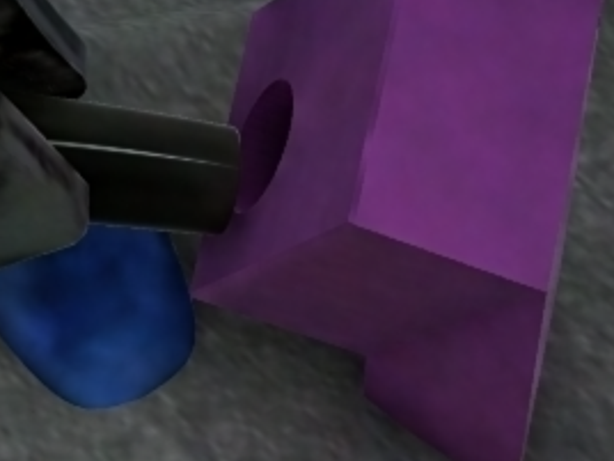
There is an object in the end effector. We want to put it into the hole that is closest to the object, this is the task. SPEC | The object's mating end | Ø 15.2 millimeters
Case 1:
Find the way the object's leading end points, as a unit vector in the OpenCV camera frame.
[0.97, 0.12, 0.23]
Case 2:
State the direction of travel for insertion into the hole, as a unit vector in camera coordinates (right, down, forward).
[0.89, 0.30, 0.34]
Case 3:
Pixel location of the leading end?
[227, 181]
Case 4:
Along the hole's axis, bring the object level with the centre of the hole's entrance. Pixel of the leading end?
[237, 185]
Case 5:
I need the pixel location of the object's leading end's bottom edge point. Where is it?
[219, 236]
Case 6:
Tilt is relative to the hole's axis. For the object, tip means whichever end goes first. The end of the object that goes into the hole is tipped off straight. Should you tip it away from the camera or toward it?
away
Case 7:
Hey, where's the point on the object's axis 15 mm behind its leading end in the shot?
[114, 166]
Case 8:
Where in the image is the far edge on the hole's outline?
[238, 138]
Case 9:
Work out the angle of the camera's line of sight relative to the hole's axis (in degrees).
70
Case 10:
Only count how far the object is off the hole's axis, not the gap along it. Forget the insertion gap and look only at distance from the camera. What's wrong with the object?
Too far from the camera.
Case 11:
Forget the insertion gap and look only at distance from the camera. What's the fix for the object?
Move it toward the camera.
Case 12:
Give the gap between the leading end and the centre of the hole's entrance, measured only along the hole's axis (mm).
1.5
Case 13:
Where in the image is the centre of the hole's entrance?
[260, 145]
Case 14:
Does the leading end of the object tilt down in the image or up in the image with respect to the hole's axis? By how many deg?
11° up
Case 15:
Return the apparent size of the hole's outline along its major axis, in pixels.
141
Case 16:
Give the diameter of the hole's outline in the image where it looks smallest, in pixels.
47
